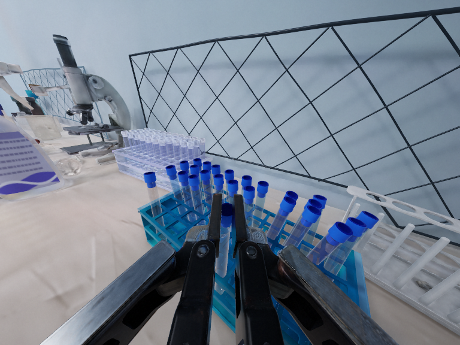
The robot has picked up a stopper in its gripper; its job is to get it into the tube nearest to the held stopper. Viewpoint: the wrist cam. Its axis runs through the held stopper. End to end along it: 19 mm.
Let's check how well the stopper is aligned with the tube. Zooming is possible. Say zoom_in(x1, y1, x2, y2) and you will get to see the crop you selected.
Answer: zoom_in(190, 150, 290, 250)
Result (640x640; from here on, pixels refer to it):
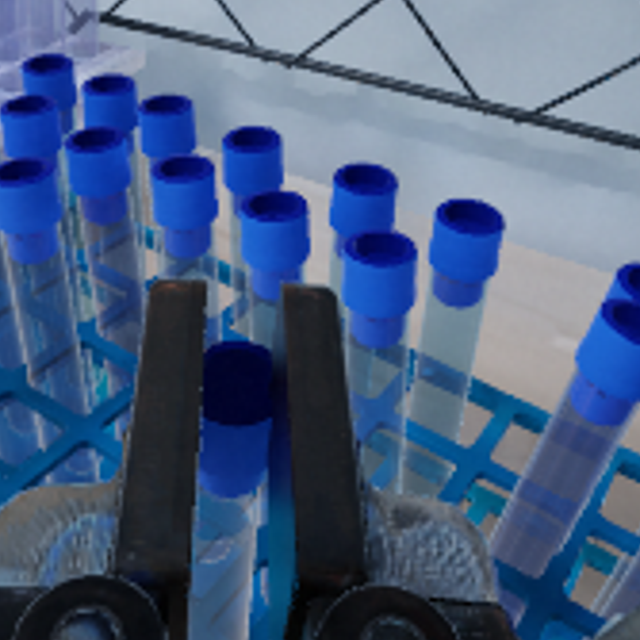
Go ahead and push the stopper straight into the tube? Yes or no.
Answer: No. Swing the stopper's top 11° farther from the camera, pivoting on its lower end. Move the stopper 1.8 mm left and 5.1 mm closer to the camera. Then push it straight in.
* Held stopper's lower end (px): (229, 468)
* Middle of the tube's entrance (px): (213, 509)
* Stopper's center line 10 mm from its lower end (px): (233, 423)
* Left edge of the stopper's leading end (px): (192, 465)
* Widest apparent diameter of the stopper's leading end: 74 px
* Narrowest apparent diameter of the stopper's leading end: 66 px
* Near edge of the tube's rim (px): (211, 541)
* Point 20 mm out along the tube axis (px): (220, 392)
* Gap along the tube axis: 2.3 mm
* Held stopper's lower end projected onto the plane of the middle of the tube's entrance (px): (228, 480)
